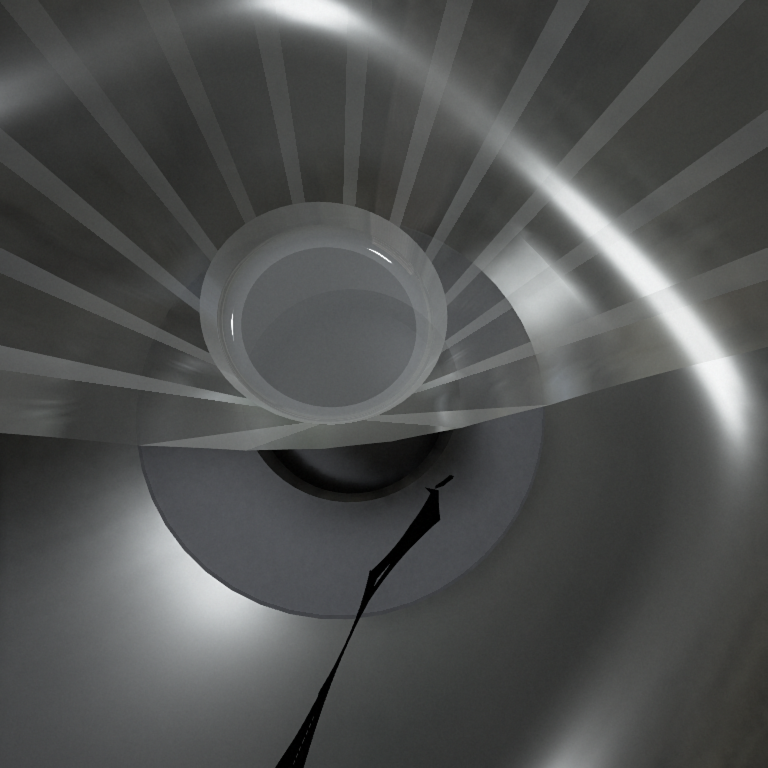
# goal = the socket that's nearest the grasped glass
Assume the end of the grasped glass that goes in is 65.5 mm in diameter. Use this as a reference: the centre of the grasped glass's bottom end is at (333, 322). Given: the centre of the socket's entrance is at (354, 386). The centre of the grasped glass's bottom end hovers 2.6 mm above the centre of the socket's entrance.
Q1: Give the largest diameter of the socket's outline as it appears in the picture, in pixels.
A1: 218
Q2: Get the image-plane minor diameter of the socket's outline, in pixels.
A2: 212
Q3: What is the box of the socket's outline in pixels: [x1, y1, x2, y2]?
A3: [242, 289, 459, 502]
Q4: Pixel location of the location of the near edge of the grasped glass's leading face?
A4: (347, 417)
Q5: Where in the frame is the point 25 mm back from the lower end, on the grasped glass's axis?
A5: (330, 273)
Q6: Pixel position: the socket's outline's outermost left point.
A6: (241, 404)
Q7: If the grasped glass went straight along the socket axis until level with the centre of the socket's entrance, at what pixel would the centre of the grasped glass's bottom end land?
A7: (334, 325)
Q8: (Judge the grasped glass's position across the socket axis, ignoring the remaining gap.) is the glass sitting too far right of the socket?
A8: no
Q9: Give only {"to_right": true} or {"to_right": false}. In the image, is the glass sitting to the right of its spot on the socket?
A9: {"to_right": false}
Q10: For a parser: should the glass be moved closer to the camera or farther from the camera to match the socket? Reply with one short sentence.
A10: It should be moved closer to the camera.
